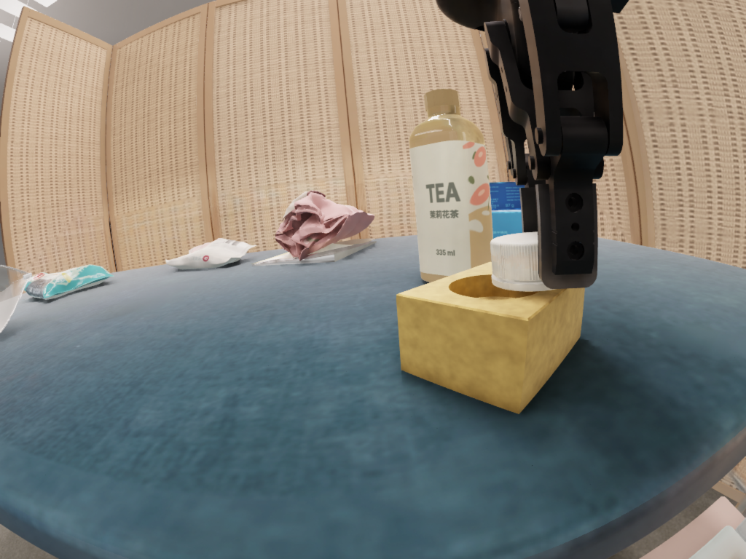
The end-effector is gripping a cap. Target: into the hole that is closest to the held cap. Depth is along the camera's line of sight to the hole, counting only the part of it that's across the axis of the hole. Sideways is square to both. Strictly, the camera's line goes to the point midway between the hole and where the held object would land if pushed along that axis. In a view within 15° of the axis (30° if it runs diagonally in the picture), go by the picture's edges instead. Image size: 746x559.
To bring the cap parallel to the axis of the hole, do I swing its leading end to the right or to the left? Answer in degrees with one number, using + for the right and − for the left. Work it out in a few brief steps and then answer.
Leading end at (533, 279)
10 mm back along its center line: (532, 256)
If it were straight, that would be at (534, 256)
The difference has a component of 1.4 px to the left
At about 2.25 px/mm, that's 1.4 / 2.25 = 0.6 mm
Its back end leans asin(0.6 / 10) = 3° that way, so its leading end points to the right
=> -3

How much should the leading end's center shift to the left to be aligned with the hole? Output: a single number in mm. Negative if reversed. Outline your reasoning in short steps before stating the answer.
Leading end at (533, 279), hole at (495, 285)
Gap along the axis ≈ 1.5 mm
Pushed straight in, it lands at (533, 282)
Its miss has a component of 37.9 px to the right
Scale that way ≈ 2.26 px/mm
Offset = 37.9 / 2.26 = 16.8 mm
=> 16.8
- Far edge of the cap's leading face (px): (531, 269)
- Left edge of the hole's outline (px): (449, 284)
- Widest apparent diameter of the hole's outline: 94 px
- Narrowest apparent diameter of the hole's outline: 25 px
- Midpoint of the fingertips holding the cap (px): (554, 258)
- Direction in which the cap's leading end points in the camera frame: [0.15, 0.97, 0.20]
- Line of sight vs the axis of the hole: 75 degrees
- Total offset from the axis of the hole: 17.5 mm
